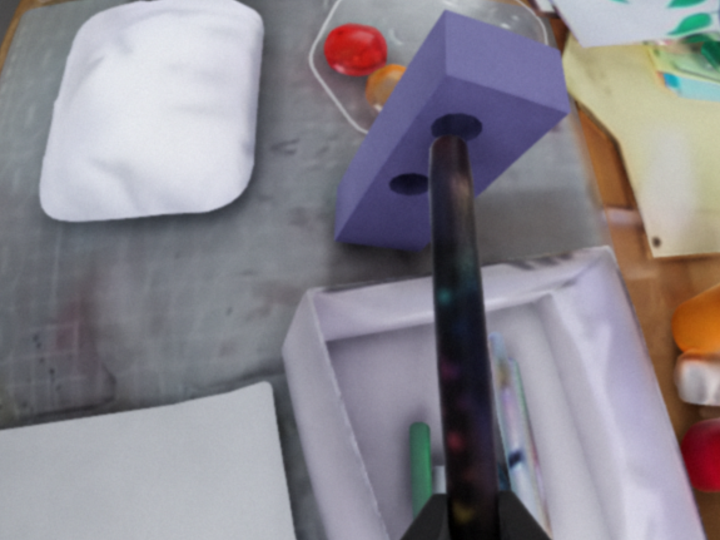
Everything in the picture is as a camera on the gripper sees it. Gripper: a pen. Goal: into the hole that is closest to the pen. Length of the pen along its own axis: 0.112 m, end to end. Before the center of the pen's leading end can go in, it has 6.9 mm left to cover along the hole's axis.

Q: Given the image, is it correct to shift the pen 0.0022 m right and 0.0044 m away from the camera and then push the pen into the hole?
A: Yes. It's already straight, so go ahead.

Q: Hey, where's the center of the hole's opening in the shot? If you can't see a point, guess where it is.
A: (456, 128)

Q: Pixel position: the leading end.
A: (448, 140)

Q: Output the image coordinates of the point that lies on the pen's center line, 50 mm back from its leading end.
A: (460, 327)

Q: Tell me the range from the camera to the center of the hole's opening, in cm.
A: 15.1 cm

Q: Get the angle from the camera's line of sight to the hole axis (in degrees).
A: 54°

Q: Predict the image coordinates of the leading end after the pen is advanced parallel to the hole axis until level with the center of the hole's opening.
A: (447, 119)

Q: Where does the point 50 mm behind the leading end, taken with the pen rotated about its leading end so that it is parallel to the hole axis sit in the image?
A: (456, 327)

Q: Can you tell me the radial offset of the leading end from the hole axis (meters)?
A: 0.0049 m
